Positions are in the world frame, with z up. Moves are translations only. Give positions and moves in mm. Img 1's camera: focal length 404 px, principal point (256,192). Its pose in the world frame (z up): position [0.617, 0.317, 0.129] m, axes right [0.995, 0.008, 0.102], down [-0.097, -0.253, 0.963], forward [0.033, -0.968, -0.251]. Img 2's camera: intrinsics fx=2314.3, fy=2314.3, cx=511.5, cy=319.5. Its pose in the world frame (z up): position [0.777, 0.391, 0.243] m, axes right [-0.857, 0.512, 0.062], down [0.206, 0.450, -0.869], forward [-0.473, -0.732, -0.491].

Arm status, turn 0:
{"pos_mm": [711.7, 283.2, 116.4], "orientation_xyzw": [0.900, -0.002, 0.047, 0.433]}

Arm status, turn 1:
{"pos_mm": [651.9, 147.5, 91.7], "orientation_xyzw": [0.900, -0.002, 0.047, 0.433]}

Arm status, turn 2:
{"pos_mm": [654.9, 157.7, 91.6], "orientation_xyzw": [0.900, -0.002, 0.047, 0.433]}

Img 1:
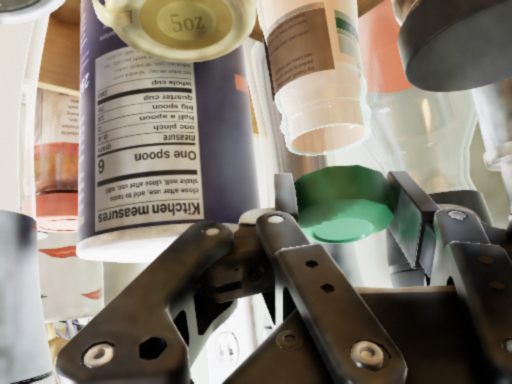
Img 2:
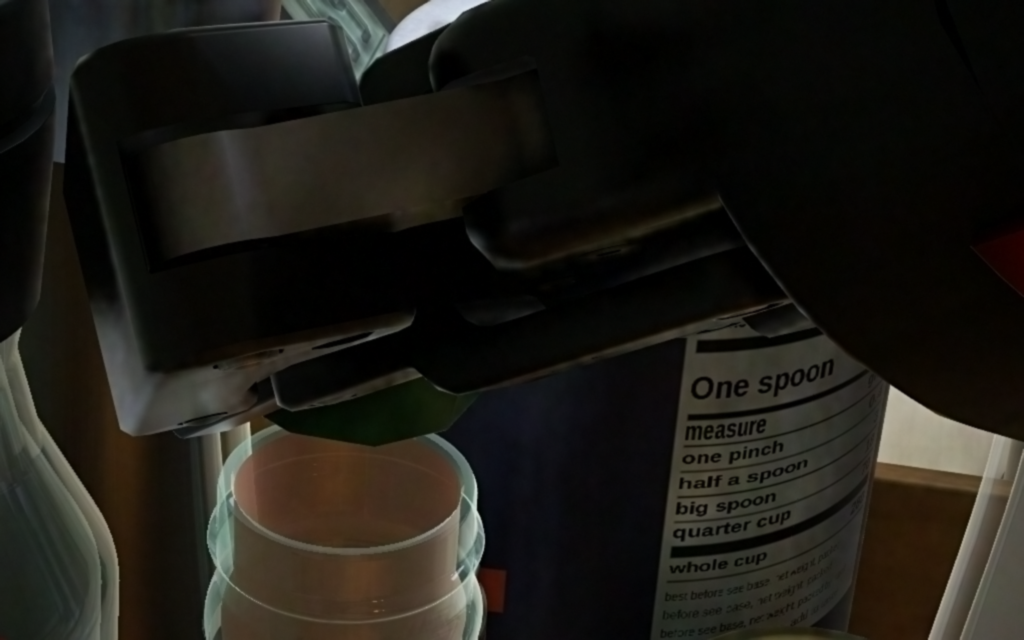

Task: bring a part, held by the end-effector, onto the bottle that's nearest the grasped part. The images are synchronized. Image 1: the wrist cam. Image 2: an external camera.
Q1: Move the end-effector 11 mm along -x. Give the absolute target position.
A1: [643.9, 157.7, 91.6]
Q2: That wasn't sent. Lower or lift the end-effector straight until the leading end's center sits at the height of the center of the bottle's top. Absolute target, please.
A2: [654.9, 157.7, 70.4]
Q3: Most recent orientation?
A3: [0.900, -0.002, 0.047, 0.433]
